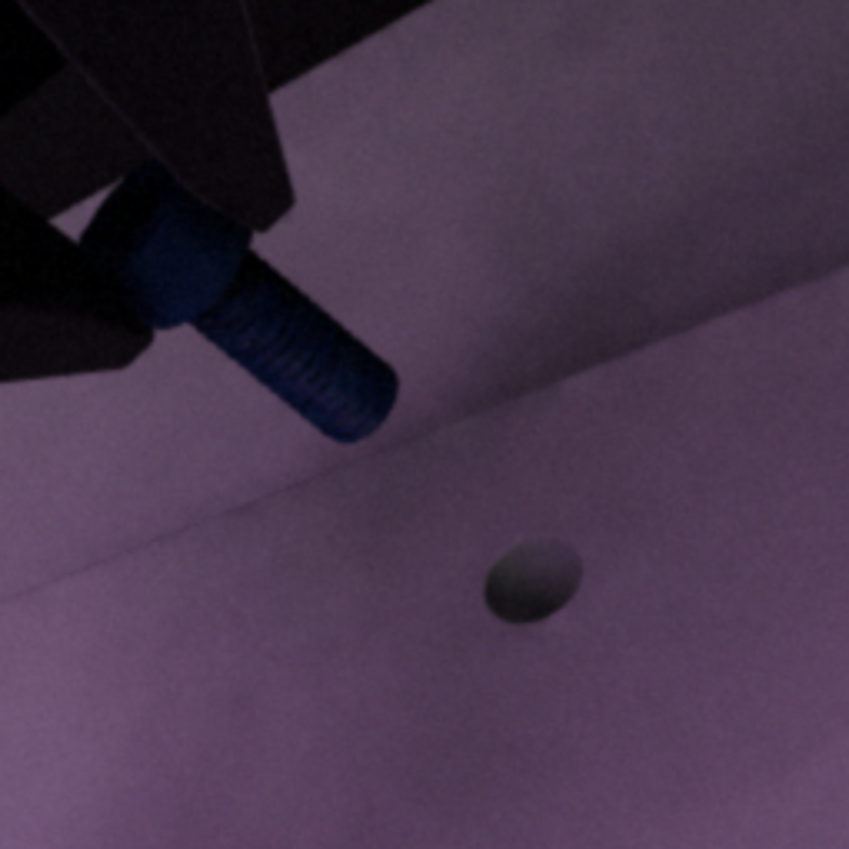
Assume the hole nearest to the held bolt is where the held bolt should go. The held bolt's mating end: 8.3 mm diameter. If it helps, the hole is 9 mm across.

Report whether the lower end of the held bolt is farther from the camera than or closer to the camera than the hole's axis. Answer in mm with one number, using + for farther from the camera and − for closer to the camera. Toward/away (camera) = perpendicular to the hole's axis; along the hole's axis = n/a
4.9

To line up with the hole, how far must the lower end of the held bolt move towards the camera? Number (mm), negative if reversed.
4.9

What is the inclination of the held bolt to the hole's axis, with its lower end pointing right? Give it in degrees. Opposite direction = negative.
7

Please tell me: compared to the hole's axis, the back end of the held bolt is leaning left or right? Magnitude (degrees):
Left, 7 degrees
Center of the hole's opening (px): (532, 577)
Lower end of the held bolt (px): (361, 403)
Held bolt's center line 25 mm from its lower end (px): (155, 237)
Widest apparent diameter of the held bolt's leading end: 95 px
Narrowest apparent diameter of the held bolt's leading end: 56 px
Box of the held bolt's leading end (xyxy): [323, 364, 400, 444]
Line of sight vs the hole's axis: 46 degrees
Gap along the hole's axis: 21.8 mm
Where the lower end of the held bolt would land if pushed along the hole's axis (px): (498, 552)
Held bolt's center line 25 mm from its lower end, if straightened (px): (185, 213)
